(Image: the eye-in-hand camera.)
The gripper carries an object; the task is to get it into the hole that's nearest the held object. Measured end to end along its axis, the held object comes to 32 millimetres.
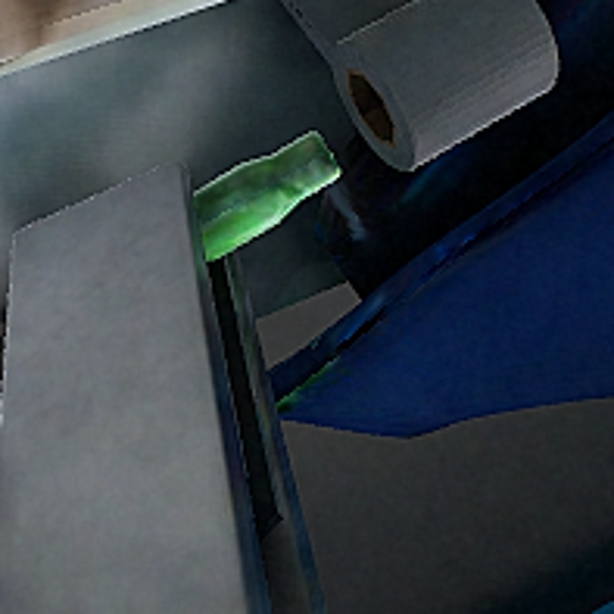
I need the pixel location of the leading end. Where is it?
(329, 151)
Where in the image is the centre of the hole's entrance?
(371, 107)
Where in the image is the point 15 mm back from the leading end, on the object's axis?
(247, 200)
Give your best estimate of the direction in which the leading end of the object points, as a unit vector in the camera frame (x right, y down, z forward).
[0.85, -0.52, -0.13]
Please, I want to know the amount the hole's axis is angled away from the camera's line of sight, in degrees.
71.1
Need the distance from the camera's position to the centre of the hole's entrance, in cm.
14.0 cm
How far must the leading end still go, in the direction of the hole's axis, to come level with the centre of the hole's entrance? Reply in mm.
6.4 mm
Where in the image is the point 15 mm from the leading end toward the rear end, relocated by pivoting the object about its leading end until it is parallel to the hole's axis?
(247, 198)
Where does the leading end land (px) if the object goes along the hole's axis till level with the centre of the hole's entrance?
(363, 132)
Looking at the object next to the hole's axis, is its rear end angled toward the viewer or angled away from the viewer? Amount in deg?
16.1 degrees away
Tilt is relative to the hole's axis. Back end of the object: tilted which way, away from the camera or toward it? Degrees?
Away from the camera, 16.1°
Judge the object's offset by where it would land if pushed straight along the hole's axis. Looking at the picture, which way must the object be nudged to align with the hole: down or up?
Up
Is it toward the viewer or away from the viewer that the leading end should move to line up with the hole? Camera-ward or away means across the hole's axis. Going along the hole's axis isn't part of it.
toward
